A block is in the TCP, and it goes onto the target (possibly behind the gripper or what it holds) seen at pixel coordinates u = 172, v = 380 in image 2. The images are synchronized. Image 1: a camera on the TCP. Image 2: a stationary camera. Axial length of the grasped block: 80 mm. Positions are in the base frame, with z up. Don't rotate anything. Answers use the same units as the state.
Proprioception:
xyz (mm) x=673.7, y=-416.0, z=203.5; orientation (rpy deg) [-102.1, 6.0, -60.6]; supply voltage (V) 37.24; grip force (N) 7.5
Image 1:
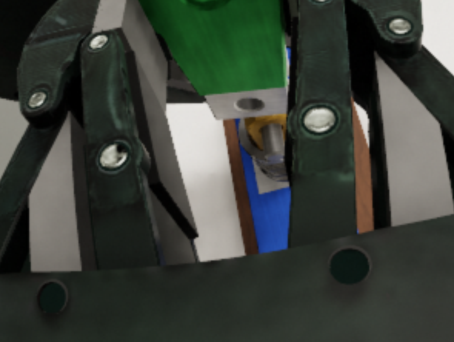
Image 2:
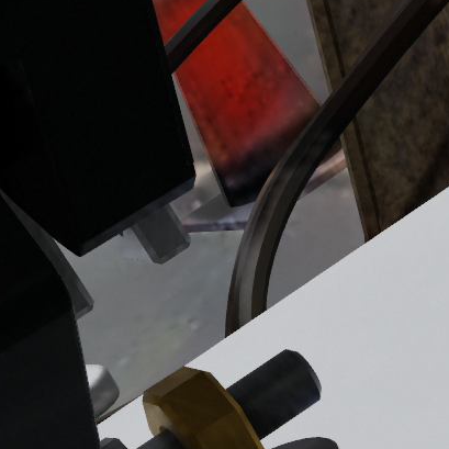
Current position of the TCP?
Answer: x=673.7, y=-416.0, z=203.5
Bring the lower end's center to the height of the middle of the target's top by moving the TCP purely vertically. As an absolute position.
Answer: x=673.7, y=-416.0, z=188.7
